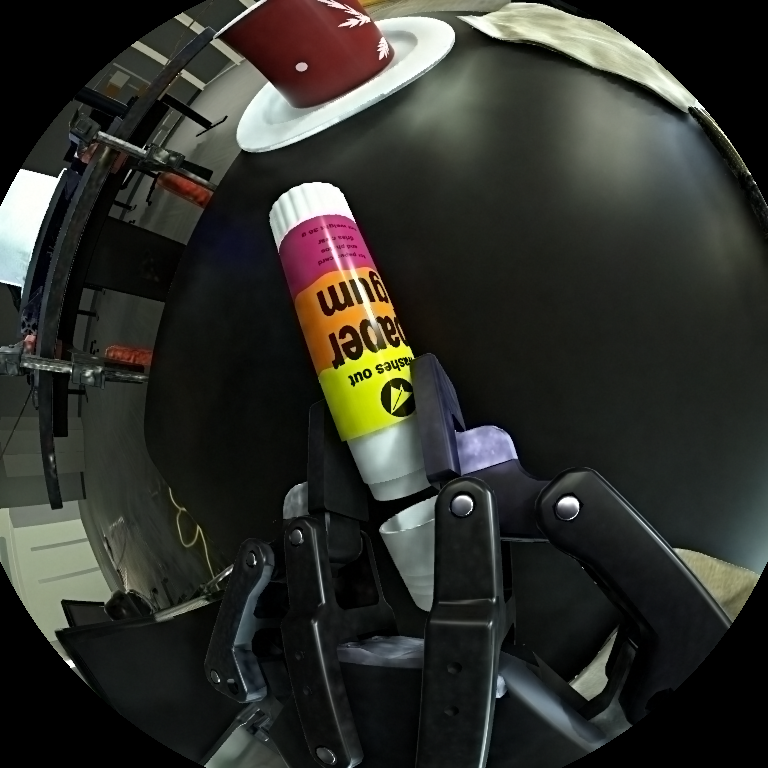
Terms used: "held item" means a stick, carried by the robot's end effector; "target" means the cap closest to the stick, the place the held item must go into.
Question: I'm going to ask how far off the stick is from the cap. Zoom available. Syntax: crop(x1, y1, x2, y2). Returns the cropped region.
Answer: crop(210, 230, 630, 650)
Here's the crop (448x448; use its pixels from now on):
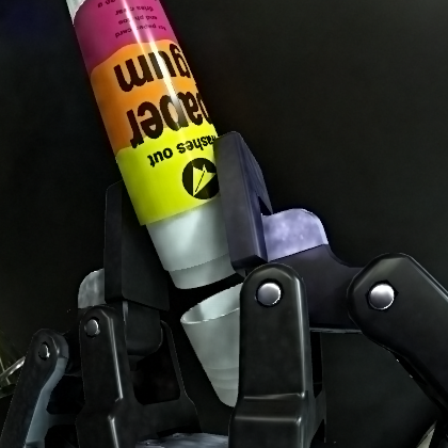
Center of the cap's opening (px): (227, 299)
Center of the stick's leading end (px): (214, 271)
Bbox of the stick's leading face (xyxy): [175, 253, 254, 290]
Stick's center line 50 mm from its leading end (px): (153, 113)
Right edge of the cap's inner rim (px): (269, 279)
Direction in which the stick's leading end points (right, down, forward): [0.36, 0.93, -0.10]
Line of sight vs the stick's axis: 75°
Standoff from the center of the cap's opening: 9.6 mm
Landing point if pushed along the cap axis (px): (227, 299)
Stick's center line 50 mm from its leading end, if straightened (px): (149, 122)
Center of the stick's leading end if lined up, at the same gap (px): (214, 271)
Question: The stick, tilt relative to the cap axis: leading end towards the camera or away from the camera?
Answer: Away
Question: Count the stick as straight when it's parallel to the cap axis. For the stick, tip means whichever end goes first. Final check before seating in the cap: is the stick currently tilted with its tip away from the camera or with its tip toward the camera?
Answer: It is tilted with its tip 7° away from the camera.
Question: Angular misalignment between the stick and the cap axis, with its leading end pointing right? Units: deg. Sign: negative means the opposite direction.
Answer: -3
